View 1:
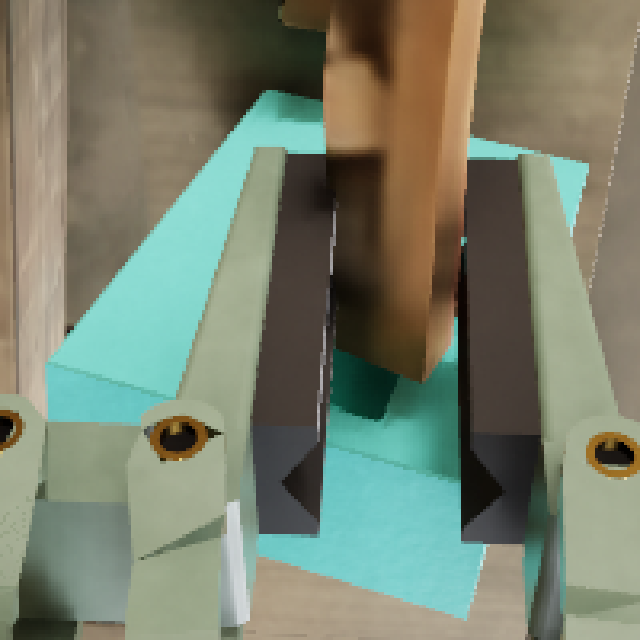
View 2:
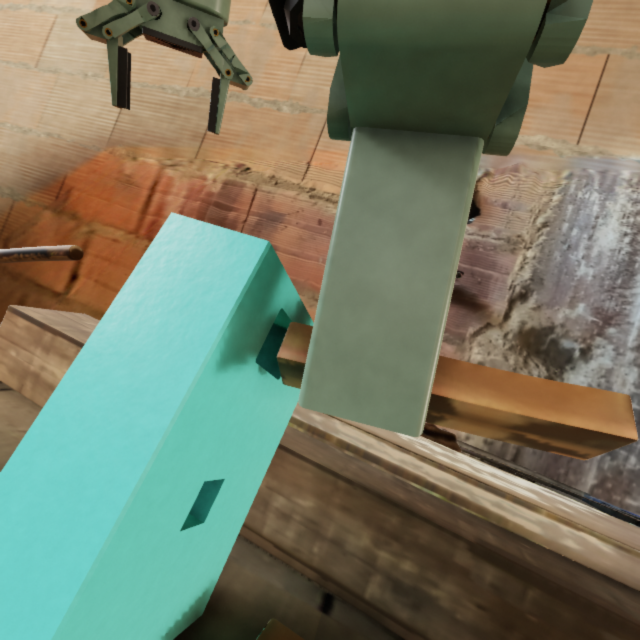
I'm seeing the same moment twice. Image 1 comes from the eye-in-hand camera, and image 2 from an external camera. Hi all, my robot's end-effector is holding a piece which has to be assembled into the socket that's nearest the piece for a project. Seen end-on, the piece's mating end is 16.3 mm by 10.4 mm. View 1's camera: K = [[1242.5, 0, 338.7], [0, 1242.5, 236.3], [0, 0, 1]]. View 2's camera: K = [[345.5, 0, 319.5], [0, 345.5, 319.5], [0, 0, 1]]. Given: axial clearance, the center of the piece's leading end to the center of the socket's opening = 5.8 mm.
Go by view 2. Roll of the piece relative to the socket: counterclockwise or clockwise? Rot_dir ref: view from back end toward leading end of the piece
Clockwise
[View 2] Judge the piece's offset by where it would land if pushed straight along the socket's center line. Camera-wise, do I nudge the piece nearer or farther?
farther
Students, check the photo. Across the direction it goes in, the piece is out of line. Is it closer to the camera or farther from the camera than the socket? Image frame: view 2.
Closer
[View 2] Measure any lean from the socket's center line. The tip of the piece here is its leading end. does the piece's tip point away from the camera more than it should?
no
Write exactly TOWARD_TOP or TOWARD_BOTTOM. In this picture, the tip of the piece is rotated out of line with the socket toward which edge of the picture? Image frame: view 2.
TOWARD_BOTTOM
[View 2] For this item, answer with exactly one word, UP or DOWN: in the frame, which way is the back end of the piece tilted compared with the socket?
UP
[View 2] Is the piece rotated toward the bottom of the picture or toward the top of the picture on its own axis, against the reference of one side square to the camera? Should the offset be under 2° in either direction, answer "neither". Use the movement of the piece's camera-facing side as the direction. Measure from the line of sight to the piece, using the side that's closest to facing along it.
Up
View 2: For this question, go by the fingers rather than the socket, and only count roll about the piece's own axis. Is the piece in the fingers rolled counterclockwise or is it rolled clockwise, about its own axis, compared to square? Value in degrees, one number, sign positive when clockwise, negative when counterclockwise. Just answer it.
+28
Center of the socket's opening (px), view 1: (327, 370)
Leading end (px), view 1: (393, 347)
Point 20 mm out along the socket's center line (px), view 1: (339, 267)
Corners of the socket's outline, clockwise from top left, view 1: (277, 323), (407, 359), (380, 423), (242, 383)
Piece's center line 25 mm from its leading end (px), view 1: (398, 225)
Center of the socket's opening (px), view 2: (280, 346)
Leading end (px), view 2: (284, 353)
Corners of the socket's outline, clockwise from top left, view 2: (281, 306), (300, 334), (278, 380), (253, 362)
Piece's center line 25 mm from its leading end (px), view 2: (383, 377)
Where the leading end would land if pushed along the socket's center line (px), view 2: (265, 345)
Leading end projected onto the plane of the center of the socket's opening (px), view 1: (388, 375)
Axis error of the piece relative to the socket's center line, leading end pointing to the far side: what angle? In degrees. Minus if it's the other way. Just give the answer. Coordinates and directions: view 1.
+8
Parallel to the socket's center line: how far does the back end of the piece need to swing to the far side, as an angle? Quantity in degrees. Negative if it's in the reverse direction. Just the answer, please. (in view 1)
+8
